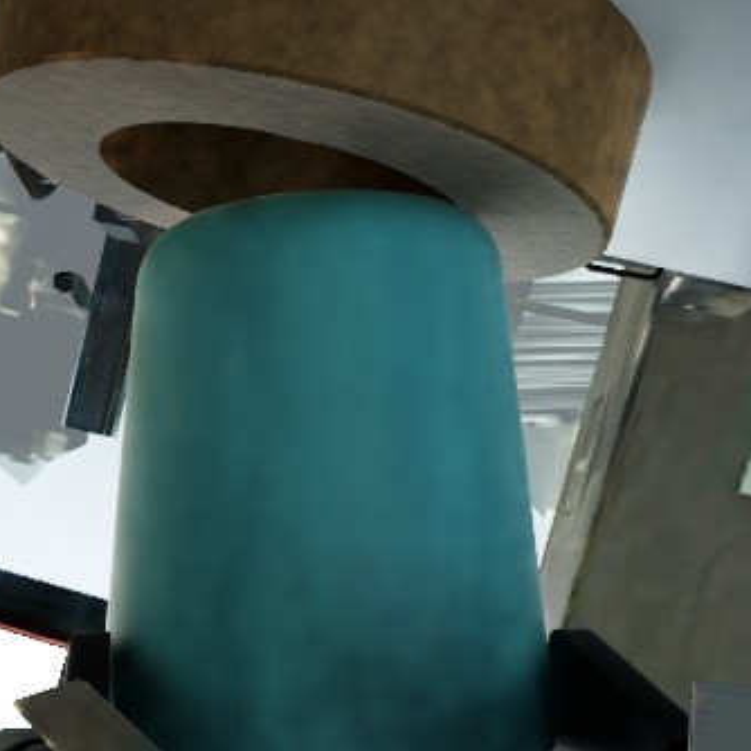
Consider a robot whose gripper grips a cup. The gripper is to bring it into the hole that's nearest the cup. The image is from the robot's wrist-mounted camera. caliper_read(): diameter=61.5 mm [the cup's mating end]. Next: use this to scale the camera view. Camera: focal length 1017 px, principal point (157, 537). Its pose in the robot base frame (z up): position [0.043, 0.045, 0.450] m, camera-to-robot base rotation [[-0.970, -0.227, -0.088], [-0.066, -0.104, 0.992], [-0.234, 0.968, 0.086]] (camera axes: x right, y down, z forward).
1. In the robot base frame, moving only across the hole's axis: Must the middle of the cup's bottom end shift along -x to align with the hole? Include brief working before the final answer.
Move right ≈ -6.4 mm, along [-0.99, -0.14, 0.00]
Move farther from the camera ≈ 15.8 mm, along [-0.14, 0.99, 0.00]
x: -6.4 × -0.99 + 15.8 × -0.14 = 4.1 mm
Answer: no
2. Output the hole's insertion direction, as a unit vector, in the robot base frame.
[0.00, 0.00, -1.00]
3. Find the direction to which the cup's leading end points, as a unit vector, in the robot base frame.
[0.26, 0.02, -0.97]
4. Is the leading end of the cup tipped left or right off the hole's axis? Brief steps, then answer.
Leading end at (313, 220)
50 mm back along its center line: (317, 523)
If it were straight, that would be at (240, 515)
The difference has a component of 76.9 px right
At about 5.96 px/mm, that's 76.9 / 5.96 = 12.9 mm
Its back end leans asin(12.9 / 50) = 15° that way, so its leading end points left
Answer: left
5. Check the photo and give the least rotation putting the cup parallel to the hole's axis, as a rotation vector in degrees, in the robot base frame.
[-1, 15, 0]
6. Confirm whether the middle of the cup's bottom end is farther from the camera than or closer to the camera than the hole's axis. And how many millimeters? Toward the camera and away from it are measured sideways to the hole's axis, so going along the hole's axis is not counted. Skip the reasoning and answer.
15.8 mm closer
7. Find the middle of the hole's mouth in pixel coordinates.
(280, 196)
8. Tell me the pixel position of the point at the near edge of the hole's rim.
(291, 136)
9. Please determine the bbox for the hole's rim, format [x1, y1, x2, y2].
[98, 122, 469, 253]
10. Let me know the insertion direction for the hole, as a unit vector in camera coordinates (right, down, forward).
[0.23, -0.97, -0.09]
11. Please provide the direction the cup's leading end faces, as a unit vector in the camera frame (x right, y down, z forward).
[-0.03, -1.00, -0.09]
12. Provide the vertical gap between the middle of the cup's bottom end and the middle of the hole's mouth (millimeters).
6.6
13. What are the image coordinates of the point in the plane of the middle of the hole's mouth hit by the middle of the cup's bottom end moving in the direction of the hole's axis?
(323, 179)
